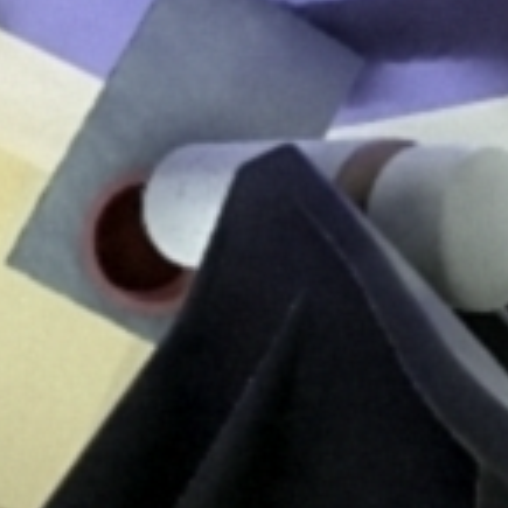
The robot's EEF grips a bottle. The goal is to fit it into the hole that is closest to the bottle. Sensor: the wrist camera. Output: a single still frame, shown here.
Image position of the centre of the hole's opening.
x=155, y=241

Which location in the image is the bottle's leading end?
x=189, y=204

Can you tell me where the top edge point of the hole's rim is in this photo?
x=155, y=179

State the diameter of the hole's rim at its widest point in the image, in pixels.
123 px

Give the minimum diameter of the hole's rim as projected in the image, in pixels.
121 px

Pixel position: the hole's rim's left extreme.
x=93, y=241

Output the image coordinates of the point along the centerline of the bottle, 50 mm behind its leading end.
x=353, y=218

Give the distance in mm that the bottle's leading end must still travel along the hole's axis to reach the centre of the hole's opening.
Unclear when looking along the axis: probably 0 to 14 mm. A look from the side would help.

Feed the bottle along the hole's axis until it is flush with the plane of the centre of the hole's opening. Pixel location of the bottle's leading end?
x=185, y=205

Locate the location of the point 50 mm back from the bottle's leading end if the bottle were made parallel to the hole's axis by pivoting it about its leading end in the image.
x=255, y=200

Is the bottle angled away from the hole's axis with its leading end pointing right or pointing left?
Left

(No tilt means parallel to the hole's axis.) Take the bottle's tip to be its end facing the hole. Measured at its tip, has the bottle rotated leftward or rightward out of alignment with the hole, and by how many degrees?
Leftward, 19°

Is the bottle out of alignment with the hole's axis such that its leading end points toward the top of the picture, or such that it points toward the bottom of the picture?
Up

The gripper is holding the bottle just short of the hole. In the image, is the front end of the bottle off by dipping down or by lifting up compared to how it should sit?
up

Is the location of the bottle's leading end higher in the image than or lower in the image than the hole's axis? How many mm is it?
Higher, 7.4 mm

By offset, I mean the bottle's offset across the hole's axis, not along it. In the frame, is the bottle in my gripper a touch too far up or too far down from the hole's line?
up
